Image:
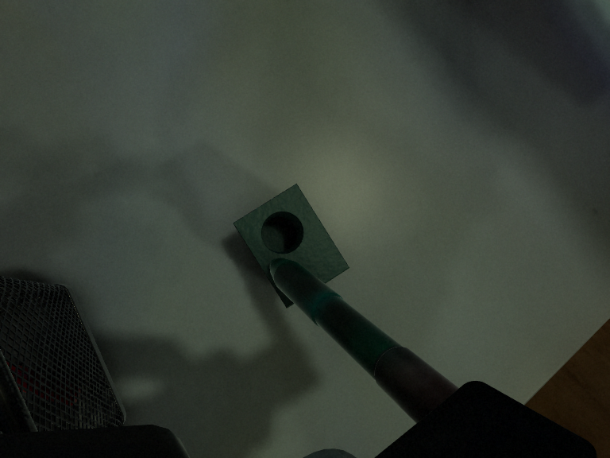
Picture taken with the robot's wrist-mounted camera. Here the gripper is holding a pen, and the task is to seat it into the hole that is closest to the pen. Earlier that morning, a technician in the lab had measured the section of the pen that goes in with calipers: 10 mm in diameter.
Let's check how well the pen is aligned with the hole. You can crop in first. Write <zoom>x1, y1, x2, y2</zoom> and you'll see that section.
<zoom>180, 140, 360, 320</zoom>
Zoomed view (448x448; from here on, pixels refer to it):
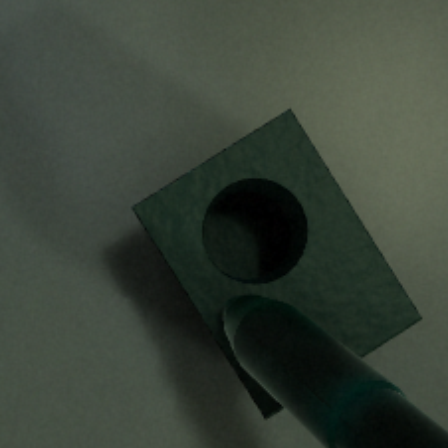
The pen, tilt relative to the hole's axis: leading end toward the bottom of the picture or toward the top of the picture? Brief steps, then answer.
Leading end at (234, 307)
30 mm back along its center line: (324, 385)
If it were straight, that would be at (239, 318)
The difference has a component of 69.2 px toward the bottom of the picture
At about 8.92 px/mm, that's 69.2 / 8.92 = 7.8 mm
Its back end leans asin(7.8 / 30) = 15° that way, so its leading end points toward the top of the picture
Answer: up
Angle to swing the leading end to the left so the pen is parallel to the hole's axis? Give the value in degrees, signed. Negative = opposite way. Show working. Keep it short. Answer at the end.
Leading end at (234, 307)
30 mm back along its center line: (324, 385)
If it were straight, that would be at (239, 318)
The difference has a component of 86.4 px to the right
At about 8.88 px/mm, that's 86.4 / 8.88 = 9.7 mm
Its back end leans asin(9.7 / 30) = 19° that way, so its leading end points to the left
Answer: -19
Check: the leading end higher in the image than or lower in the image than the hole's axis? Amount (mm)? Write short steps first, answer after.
Leading end at (234, 307), hole at (255, 231)
Gap along the axis ≈ 1.5 mm
Pushed straight in, it lands at (233, 306)
Its miss has a component of 75.4 px toward the bottom of the picture
Scale that way ≈ 7.35 px/mm
Offset = 75.4 / 7.35 = 10.3 mm
Answer: 10.3 mm lower
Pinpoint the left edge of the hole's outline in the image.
(201, 231)
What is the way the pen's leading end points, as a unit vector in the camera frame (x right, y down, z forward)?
[-0.40, -0.24, 0.89]
